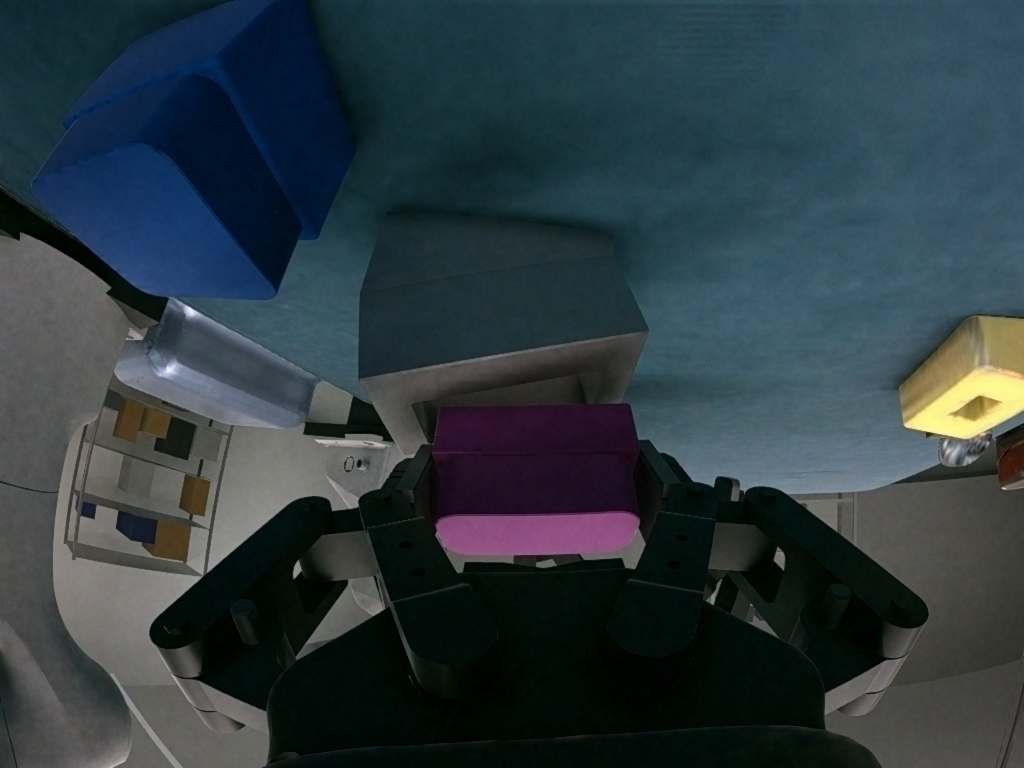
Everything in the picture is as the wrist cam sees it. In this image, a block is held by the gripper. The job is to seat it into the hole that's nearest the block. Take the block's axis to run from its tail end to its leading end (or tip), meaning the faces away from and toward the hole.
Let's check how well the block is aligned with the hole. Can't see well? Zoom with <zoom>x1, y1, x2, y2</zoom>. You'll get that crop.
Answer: <zoom>370, 330, 740, 700</zoom>
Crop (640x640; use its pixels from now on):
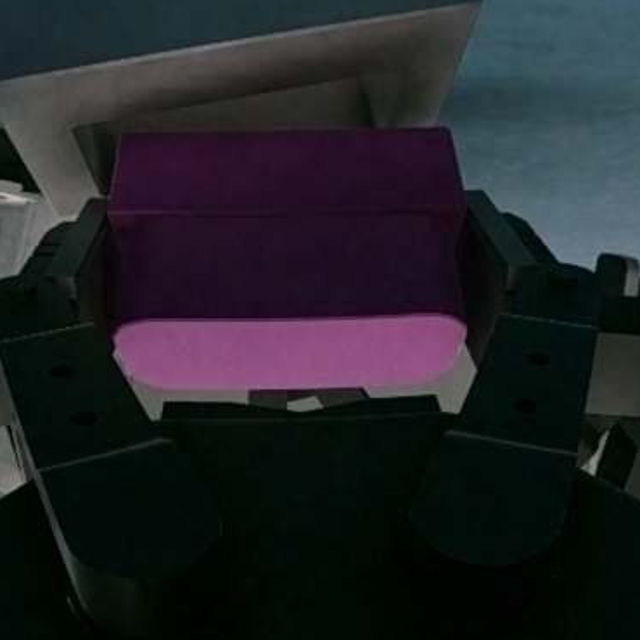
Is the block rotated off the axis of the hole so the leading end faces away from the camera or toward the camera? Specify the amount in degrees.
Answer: Away, 15.3°
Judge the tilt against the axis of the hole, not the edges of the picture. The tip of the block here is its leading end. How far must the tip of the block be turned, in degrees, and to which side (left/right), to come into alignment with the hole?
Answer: 9.5 degrees, left
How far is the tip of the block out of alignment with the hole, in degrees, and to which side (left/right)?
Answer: 9.5 degrees, right
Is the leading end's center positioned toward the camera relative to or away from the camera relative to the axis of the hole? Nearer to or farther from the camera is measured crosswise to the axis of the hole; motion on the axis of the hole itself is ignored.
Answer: Away
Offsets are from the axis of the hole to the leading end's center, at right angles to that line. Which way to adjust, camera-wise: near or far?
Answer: Near.
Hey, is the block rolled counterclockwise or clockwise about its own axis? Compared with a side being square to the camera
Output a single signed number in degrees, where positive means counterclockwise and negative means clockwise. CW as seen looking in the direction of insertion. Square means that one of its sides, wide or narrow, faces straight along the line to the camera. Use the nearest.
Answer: -1.4
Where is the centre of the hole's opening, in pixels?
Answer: (241, 138)
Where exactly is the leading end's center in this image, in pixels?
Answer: (285, 181)
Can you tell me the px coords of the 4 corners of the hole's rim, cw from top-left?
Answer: (69, 127), (404, 69), (381, 147), (101, 197)
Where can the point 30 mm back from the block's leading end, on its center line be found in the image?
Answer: (289, 313)
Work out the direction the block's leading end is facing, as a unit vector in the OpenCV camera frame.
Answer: [0.01, -0.71, 0.71]
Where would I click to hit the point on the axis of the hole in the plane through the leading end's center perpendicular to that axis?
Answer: (251, 184)
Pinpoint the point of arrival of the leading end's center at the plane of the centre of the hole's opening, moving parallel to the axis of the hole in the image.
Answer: (274, 136)
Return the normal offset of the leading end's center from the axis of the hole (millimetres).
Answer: 7.0 mm
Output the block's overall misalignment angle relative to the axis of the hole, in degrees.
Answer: 17.9°
